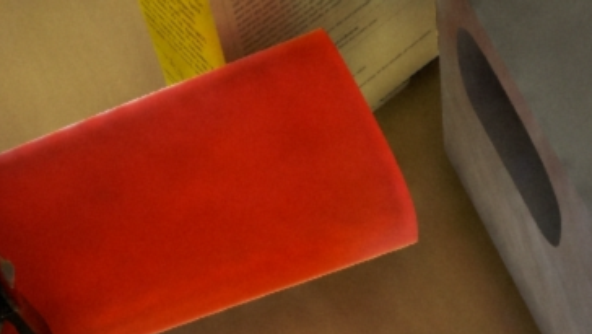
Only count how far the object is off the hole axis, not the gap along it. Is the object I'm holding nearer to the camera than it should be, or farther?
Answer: It's farther than it should be.
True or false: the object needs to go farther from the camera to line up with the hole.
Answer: False
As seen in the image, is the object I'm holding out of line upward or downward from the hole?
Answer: upward
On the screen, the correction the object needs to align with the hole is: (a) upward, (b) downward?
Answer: (b) downward
